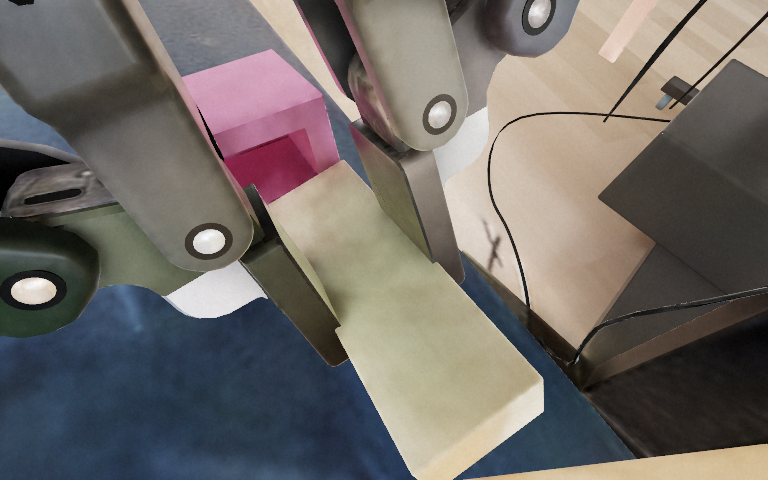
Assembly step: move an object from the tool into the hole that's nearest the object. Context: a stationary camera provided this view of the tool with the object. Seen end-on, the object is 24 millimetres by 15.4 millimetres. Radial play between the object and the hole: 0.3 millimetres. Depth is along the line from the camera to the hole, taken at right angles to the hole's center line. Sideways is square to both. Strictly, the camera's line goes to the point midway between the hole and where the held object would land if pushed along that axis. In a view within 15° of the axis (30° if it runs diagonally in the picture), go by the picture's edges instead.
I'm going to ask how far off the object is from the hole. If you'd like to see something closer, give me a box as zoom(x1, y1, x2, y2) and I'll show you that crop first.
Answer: zoom(80, 20, 520, 460)
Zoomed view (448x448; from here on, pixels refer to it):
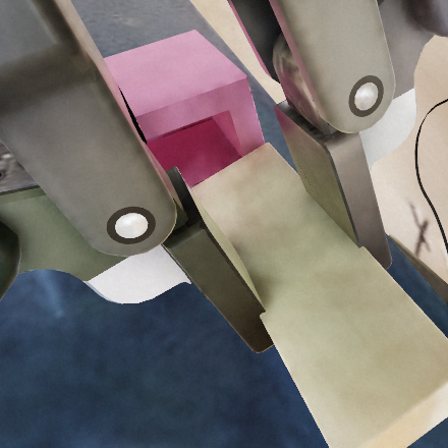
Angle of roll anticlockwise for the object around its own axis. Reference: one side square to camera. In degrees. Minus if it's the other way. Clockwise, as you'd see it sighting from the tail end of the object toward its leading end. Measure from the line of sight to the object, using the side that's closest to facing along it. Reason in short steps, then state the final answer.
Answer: Across its leading end, its midline runs from (204,206) to (278,161)
Square to the camera, that would run from (205,208) to (277,159)
So it's rolled about 3° clockwise
Final answer: -3
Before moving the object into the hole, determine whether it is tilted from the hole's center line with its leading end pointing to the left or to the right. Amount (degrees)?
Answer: left, 1 degree
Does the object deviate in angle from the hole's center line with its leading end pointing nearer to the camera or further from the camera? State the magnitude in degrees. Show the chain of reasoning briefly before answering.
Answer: Leading end at (241,184)
50 mm back along its center line: (331,311)
If it were straight, that would be at (325,307)
The difference has a component of 6.8 px further from the camera
At about 2.93 px/mm, that's 6.8 / 2.93 = 2.3 mm
Its tail end leans asin(2.3 / 50) = 3° that way, so its leading end points nearer to the camera
Final answer: nearer, 3 degrees
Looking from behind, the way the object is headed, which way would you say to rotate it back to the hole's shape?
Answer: Clockwise.
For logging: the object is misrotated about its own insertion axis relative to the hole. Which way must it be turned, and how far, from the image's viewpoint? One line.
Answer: clockwise 10 degrees
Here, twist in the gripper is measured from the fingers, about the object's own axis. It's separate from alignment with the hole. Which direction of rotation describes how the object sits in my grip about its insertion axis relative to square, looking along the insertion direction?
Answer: Counterclockwise
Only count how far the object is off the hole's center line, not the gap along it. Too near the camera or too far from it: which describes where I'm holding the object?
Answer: Too far from it.
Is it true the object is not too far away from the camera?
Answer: No
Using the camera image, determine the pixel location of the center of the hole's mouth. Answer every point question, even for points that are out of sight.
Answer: (193,154)
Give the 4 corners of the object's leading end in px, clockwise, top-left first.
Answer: (190,187), (268,140), (287,180), (217,224)
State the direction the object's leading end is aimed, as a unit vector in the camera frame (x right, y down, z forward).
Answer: [-0.47, -0.57, 0.67]
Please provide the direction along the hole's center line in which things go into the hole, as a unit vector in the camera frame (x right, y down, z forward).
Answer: [-0.44, -0.55, 0.71]
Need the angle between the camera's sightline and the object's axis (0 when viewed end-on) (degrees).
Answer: 38 degrees
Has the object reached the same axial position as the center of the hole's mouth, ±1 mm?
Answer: yes
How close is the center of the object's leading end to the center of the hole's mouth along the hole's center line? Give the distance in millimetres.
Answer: 0.7 mm
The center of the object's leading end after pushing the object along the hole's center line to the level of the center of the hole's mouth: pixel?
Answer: (241,182)
